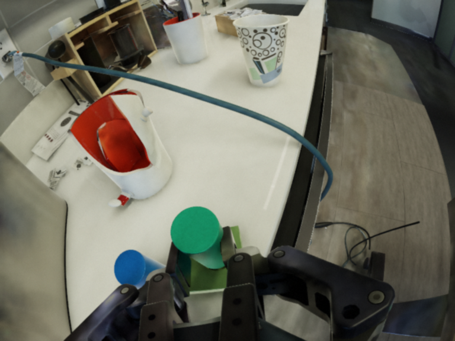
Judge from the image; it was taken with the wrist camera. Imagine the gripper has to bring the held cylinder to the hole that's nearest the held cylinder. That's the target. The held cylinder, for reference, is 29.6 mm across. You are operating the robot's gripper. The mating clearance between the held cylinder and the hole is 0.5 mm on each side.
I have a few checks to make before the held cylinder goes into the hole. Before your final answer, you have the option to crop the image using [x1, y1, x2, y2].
[160, 190, 260, 290]
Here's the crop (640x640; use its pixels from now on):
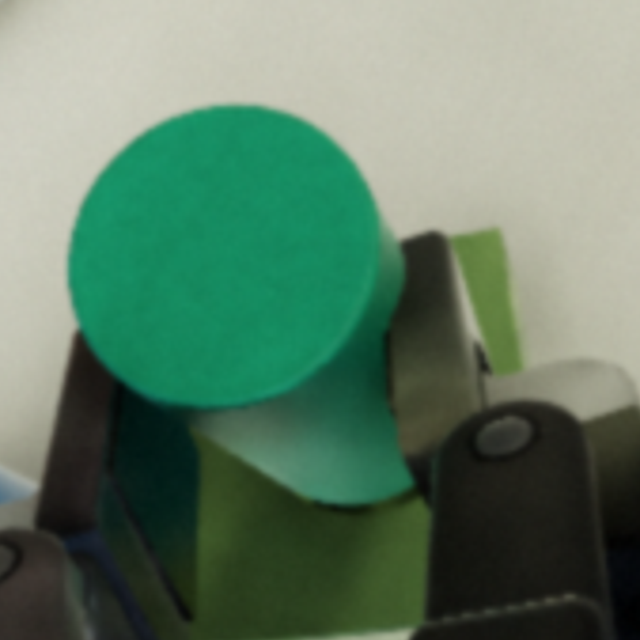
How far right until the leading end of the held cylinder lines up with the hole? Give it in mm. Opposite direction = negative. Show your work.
Leading end at [352, 395], hole at [362, 404]
Gap along the axis ≈ 6.0 mm
Pushed straight in, it lands at [362, 406]
Its miss has a component of 0.7 px left
Scale that way ≈ 7.3 px/mm
Offset = 0.7 / 7.3 = 0.1 mm
=> 0.1
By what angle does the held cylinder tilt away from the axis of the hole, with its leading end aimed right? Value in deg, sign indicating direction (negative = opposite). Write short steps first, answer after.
Leading end at [352, 395]
50 mm back along its center line: [248, 284]
If it were straight, that would be at [241, 269]
The difference has a component of 8.0 px right
At about 9.84 px/mm, that's 8.0 / 9.84 = 0.8 mm
Its upper end leans asin(0.8 / 50) = 1° that way, so its leading end points left
=> -1
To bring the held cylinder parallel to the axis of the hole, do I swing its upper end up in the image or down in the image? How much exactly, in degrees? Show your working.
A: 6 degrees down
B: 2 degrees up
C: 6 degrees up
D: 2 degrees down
Leading end at [352, 395]
50 mm back along its center line: [248, 284]
If it were straight, that would be at [241, 269]
The difference has a component of 15.6 px down in the image
At about 9.6 px/mm, that's 15.6 / 9.6 = 1.6 mm
Its upper end leans asin(1.6 / 50) = 2° that way, so its leading end points up in the image
=> B
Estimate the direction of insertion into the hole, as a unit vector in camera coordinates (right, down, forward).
[0.16, 0.58, 0.79]
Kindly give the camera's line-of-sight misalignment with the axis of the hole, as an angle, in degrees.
19
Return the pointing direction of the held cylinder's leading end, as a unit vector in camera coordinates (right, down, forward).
[0.15, 0.56, 0.82]
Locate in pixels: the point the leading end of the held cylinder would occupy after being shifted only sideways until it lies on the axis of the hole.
[353, 393]
